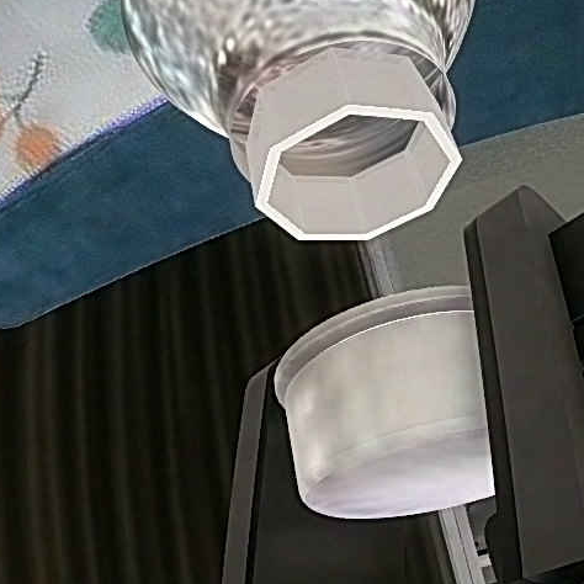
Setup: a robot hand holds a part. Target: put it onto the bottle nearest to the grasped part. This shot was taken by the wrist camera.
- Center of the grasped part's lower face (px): (415, 363)
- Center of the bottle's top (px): (359, 180)
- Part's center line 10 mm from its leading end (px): (434, 447)
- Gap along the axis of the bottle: 23.0 mm
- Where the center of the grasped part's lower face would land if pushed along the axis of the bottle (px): (368, 204)
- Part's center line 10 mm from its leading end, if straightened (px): (438, 447)
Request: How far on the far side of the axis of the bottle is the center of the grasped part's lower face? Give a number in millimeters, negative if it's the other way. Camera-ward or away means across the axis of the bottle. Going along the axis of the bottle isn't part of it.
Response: 5.2
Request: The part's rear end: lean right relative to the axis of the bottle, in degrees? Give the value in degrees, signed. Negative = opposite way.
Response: -3
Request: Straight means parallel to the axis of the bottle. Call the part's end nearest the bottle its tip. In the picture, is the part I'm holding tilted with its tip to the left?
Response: No
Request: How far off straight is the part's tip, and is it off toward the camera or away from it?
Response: 2°, away from the camera
